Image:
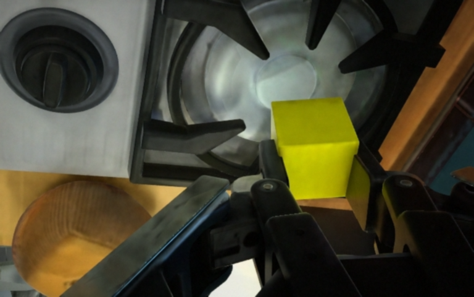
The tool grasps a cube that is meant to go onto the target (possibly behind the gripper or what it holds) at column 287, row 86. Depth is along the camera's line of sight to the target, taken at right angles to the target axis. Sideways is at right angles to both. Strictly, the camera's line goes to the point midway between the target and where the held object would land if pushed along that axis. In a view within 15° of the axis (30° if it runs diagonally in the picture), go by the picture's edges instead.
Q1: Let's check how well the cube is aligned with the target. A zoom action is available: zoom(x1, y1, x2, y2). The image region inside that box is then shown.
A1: zoom(180, 30, 370, 220)
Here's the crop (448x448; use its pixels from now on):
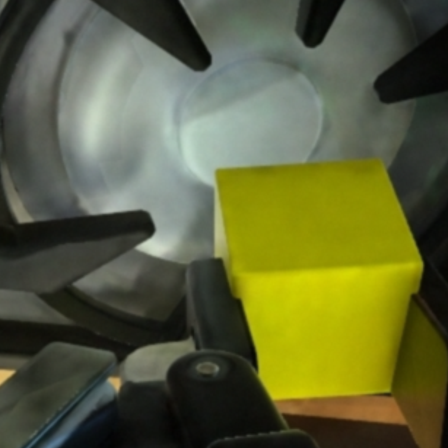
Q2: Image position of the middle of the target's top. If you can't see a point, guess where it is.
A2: [254, 134]
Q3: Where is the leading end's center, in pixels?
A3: [293, 227]
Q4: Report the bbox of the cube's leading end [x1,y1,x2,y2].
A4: [214, 156, 381, 291]
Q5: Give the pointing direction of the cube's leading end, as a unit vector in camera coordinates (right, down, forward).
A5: [-0.04, -0.66, 0.75]
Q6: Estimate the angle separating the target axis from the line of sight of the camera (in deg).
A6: 35°
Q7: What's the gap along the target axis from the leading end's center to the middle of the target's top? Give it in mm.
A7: 30.6 mm
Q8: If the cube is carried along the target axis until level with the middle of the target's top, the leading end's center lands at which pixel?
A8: [246, 144]
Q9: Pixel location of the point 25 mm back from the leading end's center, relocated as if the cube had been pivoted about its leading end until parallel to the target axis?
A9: [341, 312]
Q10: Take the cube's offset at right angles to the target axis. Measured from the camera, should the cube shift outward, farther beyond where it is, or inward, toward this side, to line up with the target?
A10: Inward
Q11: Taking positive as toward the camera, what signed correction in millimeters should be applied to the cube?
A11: +1.3 mm
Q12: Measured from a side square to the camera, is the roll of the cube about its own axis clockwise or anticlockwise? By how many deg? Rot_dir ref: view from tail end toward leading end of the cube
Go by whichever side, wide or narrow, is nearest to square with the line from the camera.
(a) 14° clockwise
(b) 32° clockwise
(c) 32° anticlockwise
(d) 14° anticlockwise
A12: a
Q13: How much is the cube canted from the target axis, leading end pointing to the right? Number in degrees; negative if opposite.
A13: +9
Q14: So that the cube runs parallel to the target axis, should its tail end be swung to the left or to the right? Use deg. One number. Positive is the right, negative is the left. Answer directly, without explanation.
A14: +9
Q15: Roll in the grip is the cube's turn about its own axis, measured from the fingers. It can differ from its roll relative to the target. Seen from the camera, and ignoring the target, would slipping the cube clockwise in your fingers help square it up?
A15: Yes
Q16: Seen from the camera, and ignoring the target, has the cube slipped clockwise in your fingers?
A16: No
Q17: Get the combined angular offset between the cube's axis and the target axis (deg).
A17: 10°
